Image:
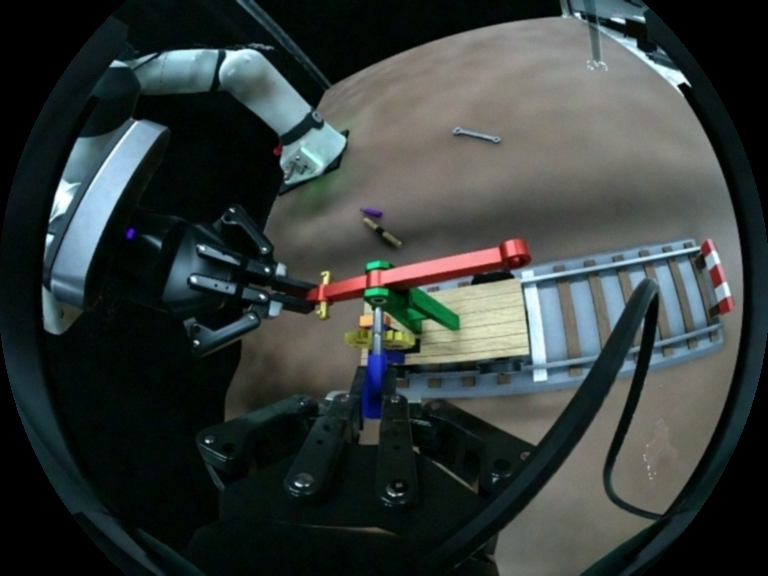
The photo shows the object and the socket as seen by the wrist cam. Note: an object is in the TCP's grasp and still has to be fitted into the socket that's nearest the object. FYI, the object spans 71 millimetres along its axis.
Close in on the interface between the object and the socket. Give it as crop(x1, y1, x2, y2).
crop(330, 260, 430, 360)
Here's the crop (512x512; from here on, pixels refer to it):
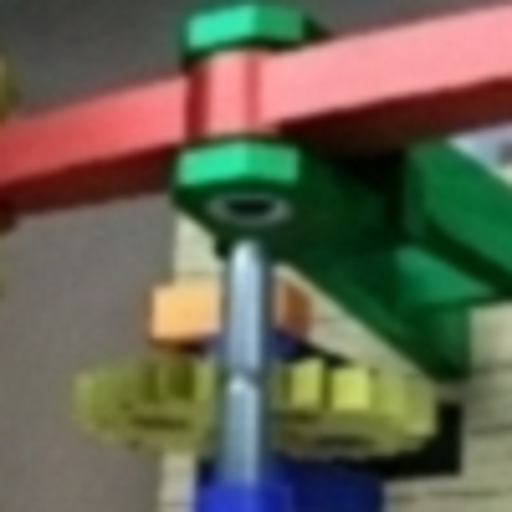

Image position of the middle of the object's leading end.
(249,246)

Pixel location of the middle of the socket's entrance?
(249,208)

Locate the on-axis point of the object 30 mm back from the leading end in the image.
(243,478)

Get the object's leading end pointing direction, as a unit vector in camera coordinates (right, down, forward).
[0.02, -0.94, 0.35]

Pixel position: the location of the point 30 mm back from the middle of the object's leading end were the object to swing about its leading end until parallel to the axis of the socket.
(240,477)

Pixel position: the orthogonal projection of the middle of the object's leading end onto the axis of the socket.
(247,266)

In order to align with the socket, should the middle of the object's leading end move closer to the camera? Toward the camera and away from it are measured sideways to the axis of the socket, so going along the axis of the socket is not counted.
no

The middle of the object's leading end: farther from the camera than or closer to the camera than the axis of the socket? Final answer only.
closer

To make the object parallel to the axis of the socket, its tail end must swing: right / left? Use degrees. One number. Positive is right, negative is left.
-1
